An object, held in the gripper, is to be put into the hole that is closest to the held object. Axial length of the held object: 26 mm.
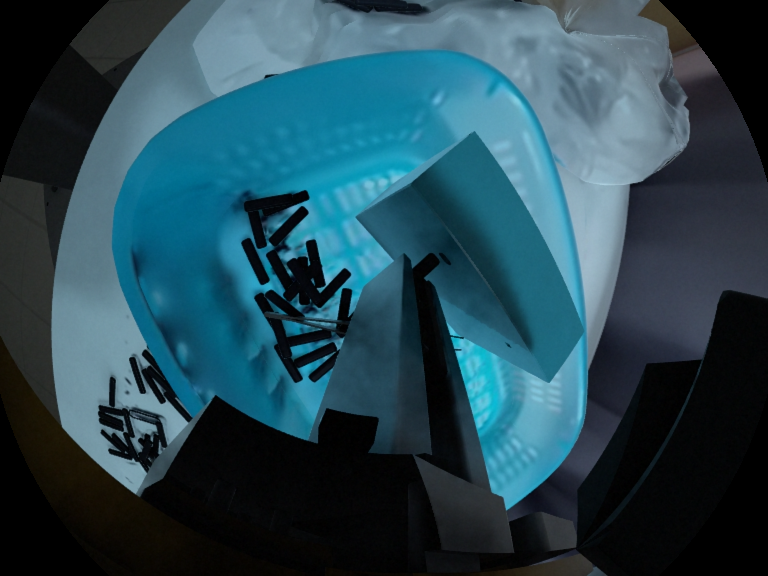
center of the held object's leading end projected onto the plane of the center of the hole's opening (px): [439, 253]
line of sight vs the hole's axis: 70°
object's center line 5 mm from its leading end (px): [426, 266]
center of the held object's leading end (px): [436, 256]
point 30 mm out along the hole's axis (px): [385, 320]

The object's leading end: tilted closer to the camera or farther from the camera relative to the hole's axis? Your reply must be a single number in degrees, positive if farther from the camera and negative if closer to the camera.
-15

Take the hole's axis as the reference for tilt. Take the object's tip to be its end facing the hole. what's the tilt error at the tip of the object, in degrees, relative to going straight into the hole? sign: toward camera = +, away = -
+15°
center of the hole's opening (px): [445, 258]
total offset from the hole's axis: 2.8 mm
